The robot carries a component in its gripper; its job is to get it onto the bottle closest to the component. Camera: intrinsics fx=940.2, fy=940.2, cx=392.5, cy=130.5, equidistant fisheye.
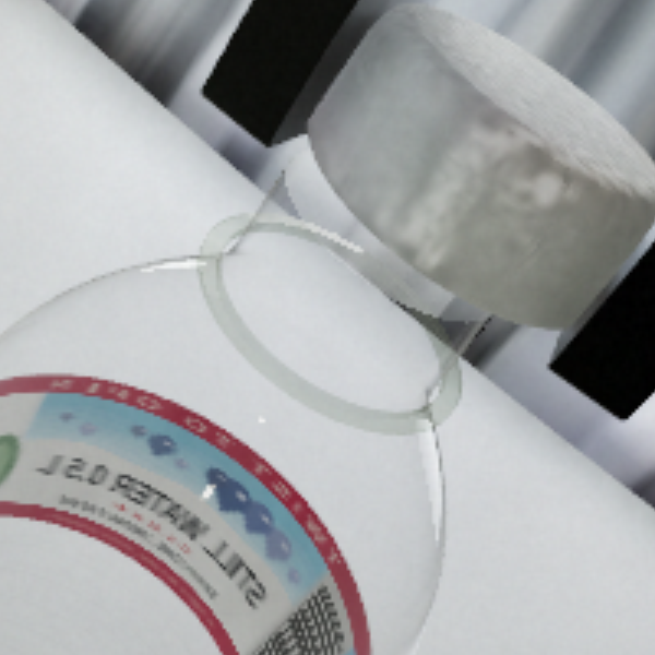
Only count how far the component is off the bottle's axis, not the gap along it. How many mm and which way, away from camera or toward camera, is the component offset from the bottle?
3.3 mm toward the camera.
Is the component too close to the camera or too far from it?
Too close
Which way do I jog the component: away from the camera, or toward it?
away
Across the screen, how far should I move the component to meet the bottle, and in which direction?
3.0 mm to the left
